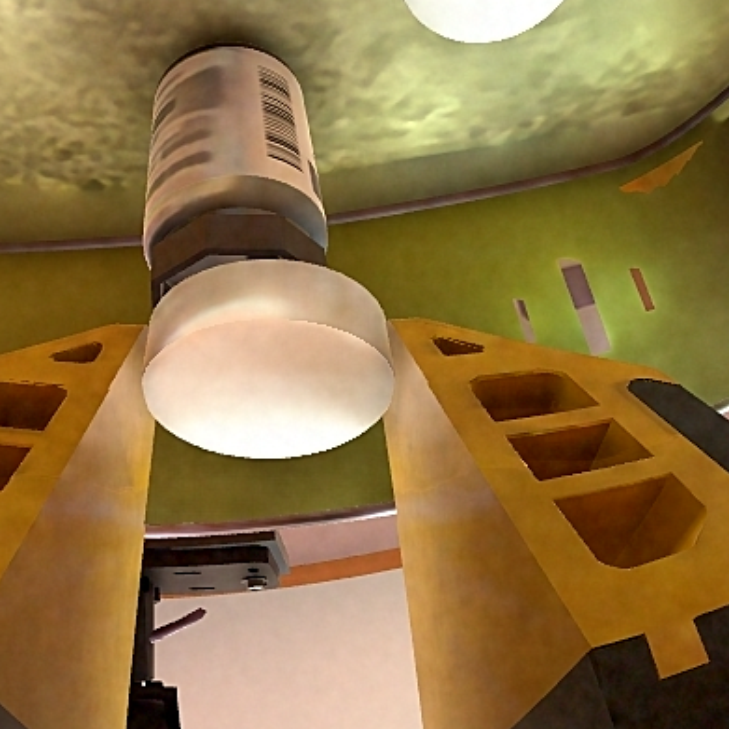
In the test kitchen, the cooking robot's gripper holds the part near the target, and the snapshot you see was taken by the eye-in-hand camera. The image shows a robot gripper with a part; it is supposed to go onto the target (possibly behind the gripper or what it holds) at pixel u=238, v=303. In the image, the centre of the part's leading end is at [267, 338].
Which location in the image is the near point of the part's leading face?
[264, 256]

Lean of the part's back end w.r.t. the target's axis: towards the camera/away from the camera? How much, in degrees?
Towards, 6 deg

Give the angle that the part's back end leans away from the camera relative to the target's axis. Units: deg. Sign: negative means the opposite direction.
-6

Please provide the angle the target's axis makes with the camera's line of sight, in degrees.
54 deg

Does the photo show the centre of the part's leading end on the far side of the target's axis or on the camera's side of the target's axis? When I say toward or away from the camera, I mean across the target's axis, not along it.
Camera's side

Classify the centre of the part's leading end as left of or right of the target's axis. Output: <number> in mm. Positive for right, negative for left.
4

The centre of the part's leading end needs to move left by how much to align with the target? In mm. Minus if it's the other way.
4

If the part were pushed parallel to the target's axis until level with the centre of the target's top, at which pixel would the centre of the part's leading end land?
[264, 294]

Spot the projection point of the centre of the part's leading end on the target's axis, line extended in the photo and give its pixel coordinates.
[241, 347]

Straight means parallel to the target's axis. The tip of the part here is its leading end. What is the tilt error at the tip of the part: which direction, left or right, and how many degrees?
Right, 3°

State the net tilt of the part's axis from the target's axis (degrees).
7 deg
